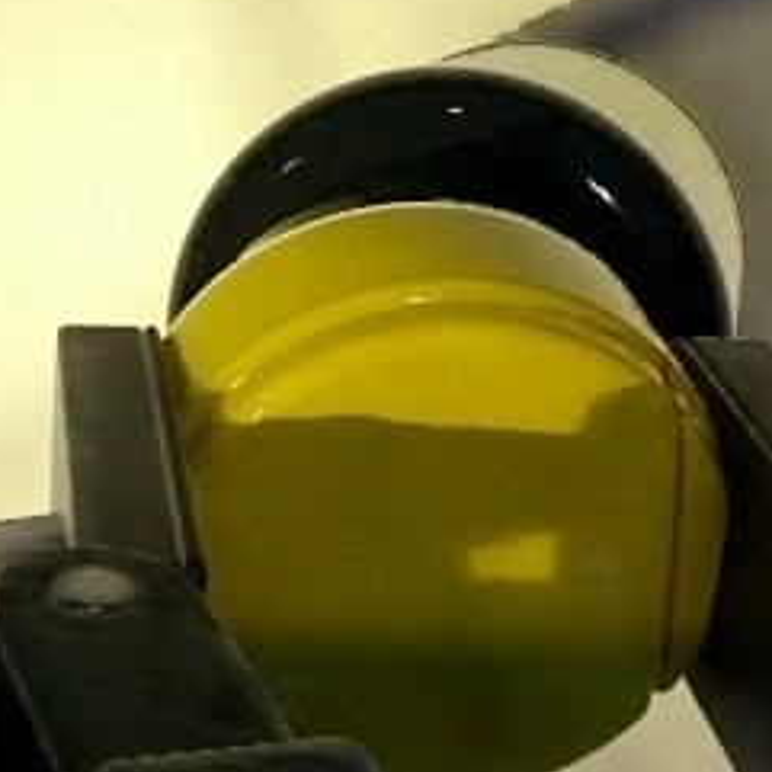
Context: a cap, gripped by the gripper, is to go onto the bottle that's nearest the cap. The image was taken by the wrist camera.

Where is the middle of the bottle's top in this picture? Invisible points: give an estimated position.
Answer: [388, 402]
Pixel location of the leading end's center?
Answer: [399, 444]
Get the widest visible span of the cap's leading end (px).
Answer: 549
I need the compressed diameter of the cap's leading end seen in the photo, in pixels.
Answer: 453
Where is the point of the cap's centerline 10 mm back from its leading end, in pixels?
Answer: [424, 523]
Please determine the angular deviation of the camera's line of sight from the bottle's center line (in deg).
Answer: 13.7
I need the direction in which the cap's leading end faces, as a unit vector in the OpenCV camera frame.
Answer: [-0.02, -0.45, 0.89]
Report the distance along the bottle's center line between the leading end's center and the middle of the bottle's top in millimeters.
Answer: Can't tell exactly from nearly end-on: about 4 to 24 mm. A look from the side would help.
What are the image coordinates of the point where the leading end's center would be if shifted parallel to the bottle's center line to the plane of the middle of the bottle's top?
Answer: [418, 420]
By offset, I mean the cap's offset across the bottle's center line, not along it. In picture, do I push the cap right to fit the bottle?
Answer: No
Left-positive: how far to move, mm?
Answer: 2.3 mm
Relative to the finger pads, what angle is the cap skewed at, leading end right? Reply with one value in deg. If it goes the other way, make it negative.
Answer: -0.8
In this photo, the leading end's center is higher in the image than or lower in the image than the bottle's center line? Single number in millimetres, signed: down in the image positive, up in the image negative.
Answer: 1.3
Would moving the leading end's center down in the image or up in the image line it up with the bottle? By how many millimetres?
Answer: 1.3 mm up
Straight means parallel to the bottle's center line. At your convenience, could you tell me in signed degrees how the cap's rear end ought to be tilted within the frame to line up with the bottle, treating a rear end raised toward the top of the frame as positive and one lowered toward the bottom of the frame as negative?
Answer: +20.9°
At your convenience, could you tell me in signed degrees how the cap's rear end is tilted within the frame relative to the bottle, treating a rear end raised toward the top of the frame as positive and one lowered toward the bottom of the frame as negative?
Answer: -20.9°
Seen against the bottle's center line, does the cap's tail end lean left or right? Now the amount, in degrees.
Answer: 18.6 degrees right
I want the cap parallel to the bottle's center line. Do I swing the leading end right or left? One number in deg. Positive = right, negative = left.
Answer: 18.6
